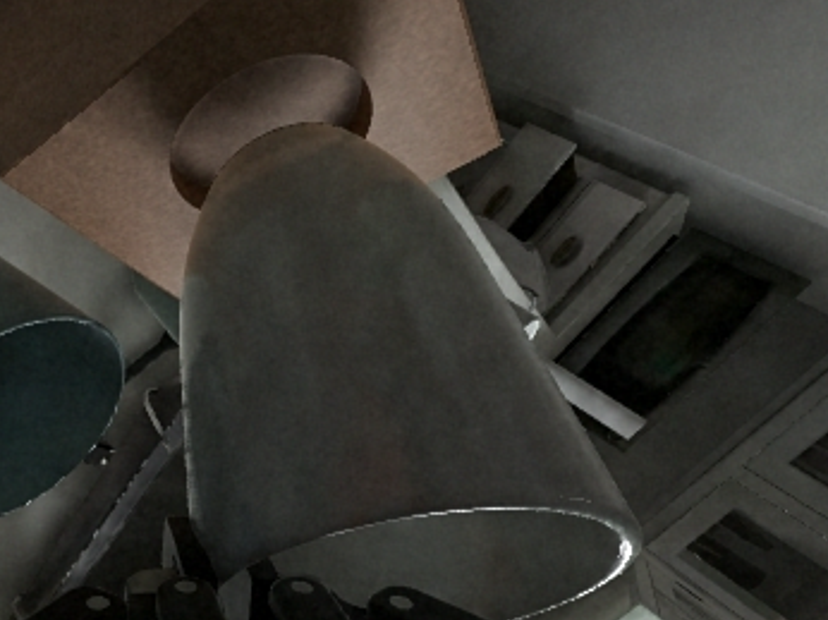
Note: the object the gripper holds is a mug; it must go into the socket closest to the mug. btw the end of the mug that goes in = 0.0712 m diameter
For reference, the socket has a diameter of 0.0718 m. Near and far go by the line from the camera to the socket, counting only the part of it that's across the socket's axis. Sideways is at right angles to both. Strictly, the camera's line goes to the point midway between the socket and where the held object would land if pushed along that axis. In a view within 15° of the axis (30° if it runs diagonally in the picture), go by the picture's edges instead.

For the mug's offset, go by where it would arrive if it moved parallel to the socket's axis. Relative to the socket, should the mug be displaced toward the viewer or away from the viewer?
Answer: Toward the viewer
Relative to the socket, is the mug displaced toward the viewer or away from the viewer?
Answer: Away from the viewer
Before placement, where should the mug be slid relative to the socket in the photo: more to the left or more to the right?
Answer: It should be slid more to the left.
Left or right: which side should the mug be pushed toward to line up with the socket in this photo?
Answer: left
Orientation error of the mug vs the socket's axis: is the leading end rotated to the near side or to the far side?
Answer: Far side
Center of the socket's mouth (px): (268, 148)
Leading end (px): (288, 203)
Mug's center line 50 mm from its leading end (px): (316, 302)
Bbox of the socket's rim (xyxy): [169, 53, 372, 217]
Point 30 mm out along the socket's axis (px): (286, 215)
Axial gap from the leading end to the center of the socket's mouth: 17.5 mm
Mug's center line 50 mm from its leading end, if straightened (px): (320, 322)
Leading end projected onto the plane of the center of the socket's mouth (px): (278, 166)
